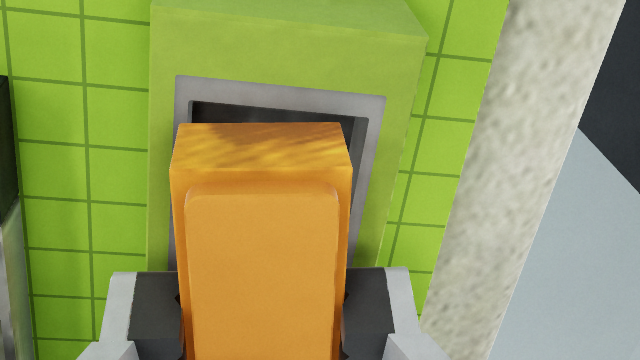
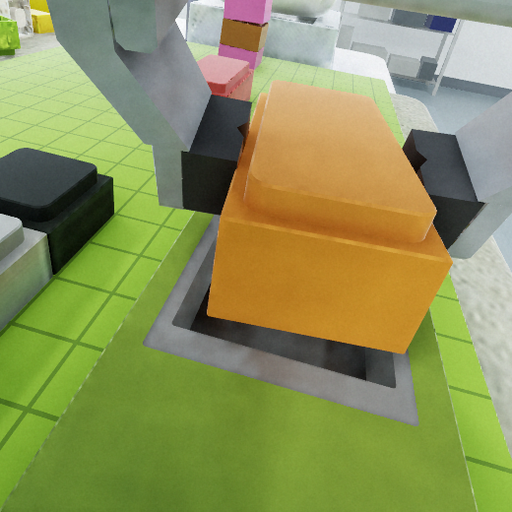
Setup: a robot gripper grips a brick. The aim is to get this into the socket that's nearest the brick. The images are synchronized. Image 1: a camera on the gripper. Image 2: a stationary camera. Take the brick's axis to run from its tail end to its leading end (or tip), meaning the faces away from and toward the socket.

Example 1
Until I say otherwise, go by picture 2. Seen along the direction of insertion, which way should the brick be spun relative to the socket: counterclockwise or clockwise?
It should be spun clockwise.

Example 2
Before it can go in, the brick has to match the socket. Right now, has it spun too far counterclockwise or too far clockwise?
counterclockwise

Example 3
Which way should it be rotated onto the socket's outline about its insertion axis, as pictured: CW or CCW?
CW
